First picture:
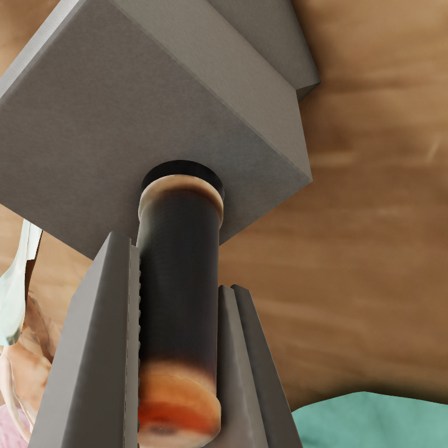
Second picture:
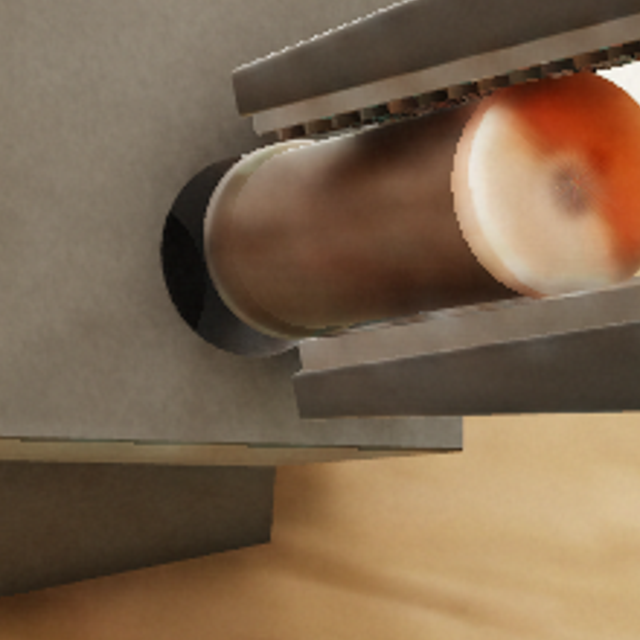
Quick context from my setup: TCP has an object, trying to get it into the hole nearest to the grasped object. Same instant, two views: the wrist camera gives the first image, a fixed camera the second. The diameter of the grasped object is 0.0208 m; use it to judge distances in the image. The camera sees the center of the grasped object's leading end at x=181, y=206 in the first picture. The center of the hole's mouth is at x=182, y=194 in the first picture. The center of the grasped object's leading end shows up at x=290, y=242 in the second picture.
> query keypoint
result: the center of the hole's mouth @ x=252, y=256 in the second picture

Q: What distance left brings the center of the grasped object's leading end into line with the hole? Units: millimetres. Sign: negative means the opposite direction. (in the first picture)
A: 0
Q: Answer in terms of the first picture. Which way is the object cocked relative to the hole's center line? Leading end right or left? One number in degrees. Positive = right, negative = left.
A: 0
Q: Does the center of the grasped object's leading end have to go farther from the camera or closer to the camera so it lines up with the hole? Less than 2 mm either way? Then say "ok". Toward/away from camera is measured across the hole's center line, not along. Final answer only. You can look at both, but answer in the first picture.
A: ok
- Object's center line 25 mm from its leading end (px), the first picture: x=174, y=282
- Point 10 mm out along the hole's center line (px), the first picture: x=180, y=220
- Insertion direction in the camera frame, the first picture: [0.03, -0.69, 0.72]
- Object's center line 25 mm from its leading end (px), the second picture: x=400, y=219
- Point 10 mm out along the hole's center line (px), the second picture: x=294, y=247
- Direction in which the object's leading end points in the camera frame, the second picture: [-0.36, 0.01, 0.93]
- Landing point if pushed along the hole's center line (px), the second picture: x=262, y=248
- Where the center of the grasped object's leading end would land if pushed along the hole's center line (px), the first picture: x=183, y=189
